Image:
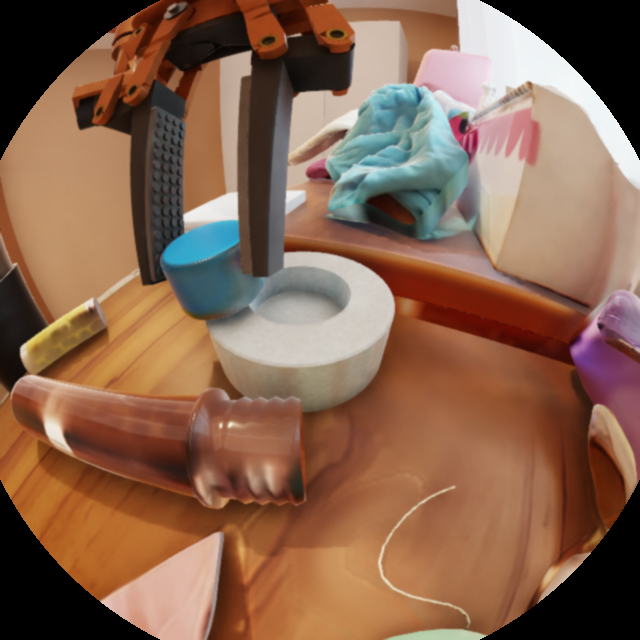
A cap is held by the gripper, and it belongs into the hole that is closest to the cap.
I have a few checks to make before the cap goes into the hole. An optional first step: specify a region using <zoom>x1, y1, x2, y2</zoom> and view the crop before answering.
<zoom>50, 120, 400, 470</zoom>
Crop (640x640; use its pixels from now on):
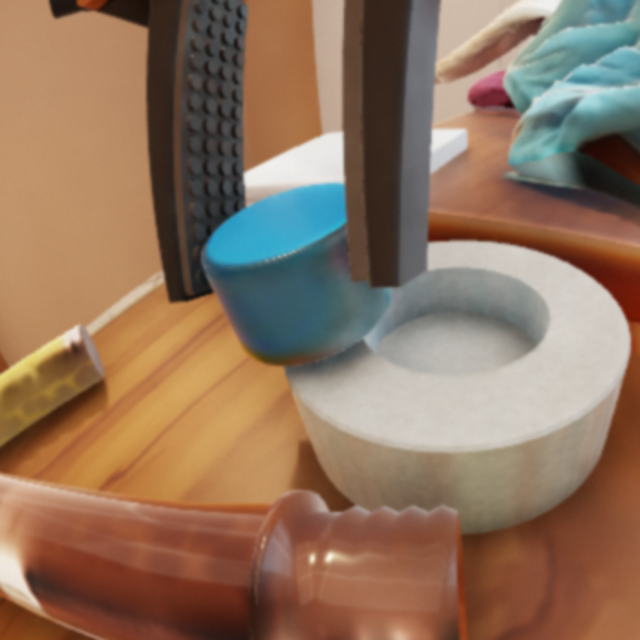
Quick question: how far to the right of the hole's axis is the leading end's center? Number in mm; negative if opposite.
-27.8
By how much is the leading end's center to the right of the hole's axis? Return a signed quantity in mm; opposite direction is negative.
-27.8
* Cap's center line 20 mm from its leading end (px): (282, 220)
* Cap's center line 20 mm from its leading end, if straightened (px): (293, 216)
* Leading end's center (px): (313, 310)
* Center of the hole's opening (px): (454, 311)
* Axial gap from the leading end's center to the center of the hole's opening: 2.9 mm
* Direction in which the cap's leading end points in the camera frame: [0.05, 0.70, 0.71]
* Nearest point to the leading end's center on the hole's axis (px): (454, 299)
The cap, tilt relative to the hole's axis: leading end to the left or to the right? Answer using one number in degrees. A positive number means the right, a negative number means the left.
5
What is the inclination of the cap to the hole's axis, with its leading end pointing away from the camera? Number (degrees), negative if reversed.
4
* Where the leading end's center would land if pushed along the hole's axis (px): (316, 321)
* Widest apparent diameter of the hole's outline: 190 px
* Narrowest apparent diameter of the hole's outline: 107 px
